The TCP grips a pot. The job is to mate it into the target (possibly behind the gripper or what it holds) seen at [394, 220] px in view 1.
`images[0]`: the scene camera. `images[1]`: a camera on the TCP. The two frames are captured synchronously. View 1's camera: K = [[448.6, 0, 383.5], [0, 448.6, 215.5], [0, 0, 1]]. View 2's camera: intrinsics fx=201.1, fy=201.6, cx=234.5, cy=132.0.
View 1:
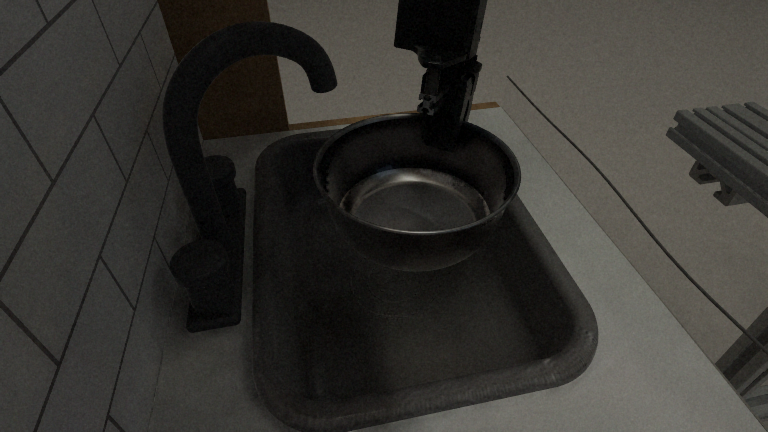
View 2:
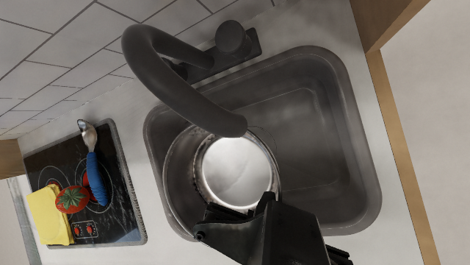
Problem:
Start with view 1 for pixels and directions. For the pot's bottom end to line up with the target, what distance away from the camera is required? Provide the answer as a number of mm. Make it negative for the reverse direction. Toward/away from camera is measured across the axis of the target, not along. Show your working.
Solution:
View 1: leading end at (413, 222), target at (394, 220)
View 2: leading end at (234, 171), target at (235, 160)
Let g be the gap along the axis, d the offset away from view 1's camera, and s the offset to the right in view 1
s ≈ 12.5 mm
In view 1 it looks -1.2 mm out along the axis: 0.74 g + 0.68 d - 0.02 s = -1.2
In view 2 it looks 7.4 mm out along the axis: 0.44 g - 0.76 d + 0.48 s = 7.4
Solving: g = 0.3 mm, d = -1.7 mm
Final answer: 1.7

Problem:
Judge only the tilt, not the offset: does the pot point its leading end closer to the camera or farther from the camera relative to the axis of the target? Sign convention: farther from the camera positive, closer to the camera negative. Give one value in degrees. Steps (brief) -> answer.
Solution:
If it were straight, the pot would be seen about 47° from end-on
It's seen about 47° from end-on
Its back end leans 47 - 47 = 0°
Final answer: 0

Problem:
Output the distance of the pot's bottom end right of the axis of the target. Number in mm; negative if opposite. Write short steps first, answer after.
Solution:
Leading end at (413, 222), target at (394, 220)
Gap along the axis ≈ 0.3 mm
Pushed straight in, it lands at (413, 222)
Its miss has a component of 19.3 px right
Scale that way ≈ 1.54 px/mm
Offset = 19.3 / 1.54 = 12.5 mm
Final answer: 12.5
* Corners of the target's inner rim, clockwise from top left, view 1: (266, 141), (458, 119), (604, 349), (269, 416)
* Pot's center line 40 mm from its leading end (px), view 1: (415, 172)
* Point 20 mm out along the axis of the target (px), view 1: (394, 196)
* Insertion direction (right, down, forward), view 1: [0.01, 0.74, 0.67]
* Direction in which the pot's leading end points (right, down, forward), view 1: [0.02, 0.75, 0.67]
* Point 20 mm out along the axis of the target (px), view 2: (228, 165)
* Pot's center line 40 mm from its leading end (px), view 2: (218, 184)
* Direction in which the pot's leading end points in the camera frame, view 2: [0.37, -0.10, 0.92]
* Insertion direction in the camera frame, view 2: [0.38, -0.11, 0.92]
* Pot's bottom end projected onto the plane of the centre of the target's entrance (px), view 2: (234, 171)
